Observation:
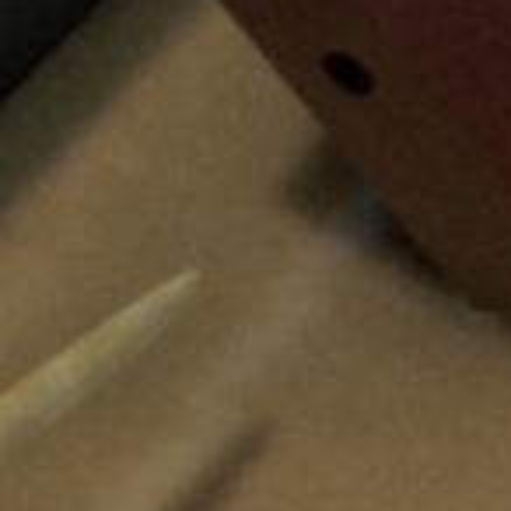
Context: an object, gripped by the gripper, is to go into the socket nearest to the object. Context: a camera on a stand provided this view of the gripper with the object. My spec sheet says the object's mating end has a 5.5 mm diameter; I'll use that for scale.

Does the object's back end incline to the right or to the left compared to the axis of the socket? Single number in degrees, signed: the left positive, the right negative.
11

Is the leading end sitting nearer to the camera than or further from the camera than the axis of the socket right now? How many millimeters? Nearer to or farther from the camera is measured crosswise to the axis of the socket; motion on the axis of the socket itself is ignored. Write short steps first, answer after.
Leading end at (199,276), socket at (347,74)
Gap along the axis ≈ 32.4 mm
Pushed straight in, it lands at (346,92)
Its miss has a component of 15.1 px further from the camera
Scale that way ≈ 3.8 px/mm
Offset = 15.1 / 3.8 = 4.0 mm
Final answer: 4.0 mm further

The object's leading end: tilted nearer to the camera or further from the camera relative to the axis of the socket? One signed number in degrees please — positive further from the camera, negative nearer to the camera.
12
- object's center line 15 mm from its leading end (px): (108,347)
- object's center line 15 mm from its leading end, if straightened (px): (121,370)
